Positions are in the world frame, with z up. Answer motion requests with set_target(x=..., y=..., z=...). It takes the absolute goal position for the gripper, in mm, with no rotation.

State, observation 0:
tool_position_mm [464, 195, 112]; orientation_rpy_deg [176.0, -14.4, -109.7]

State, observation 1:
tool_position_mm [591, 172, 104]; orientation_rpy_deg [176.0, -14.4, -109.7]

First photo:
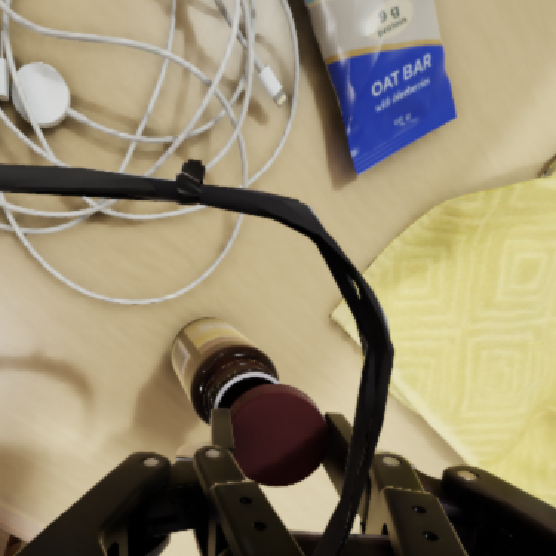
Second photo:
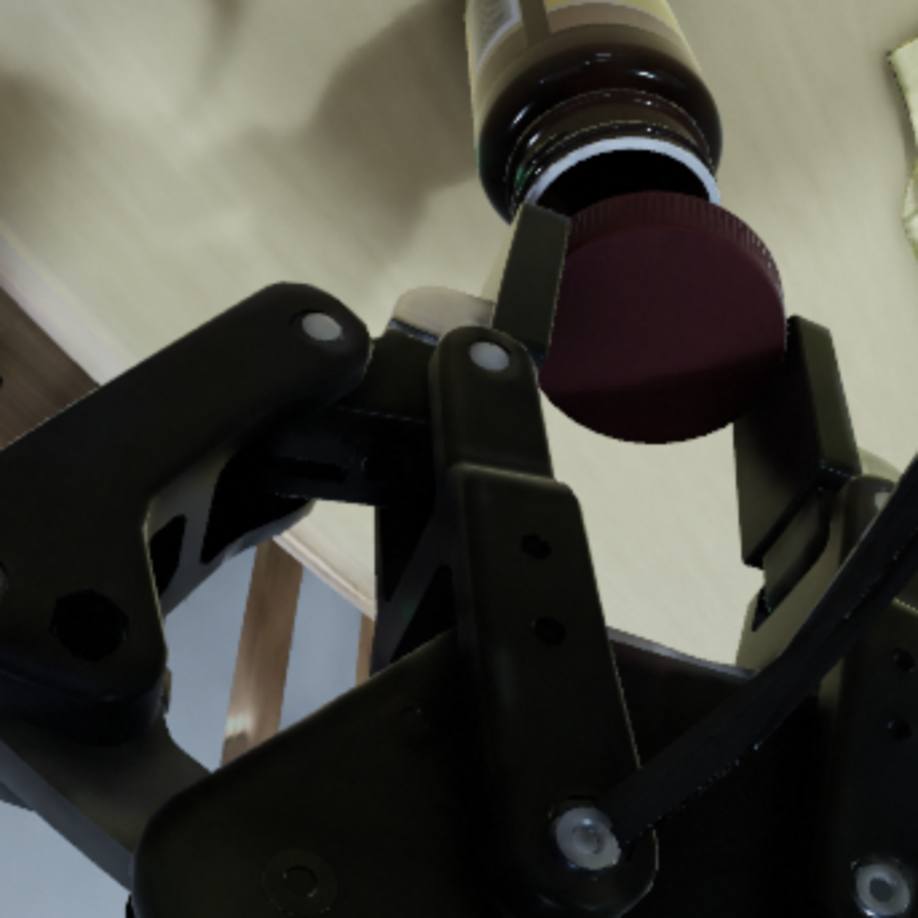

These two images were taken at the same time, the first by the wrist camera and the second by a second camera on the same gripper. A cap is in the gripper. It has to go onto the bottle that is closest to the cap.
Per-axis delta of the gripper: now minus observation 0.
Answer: [127, -23, -8]
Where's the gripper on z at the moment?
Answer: 104 mm
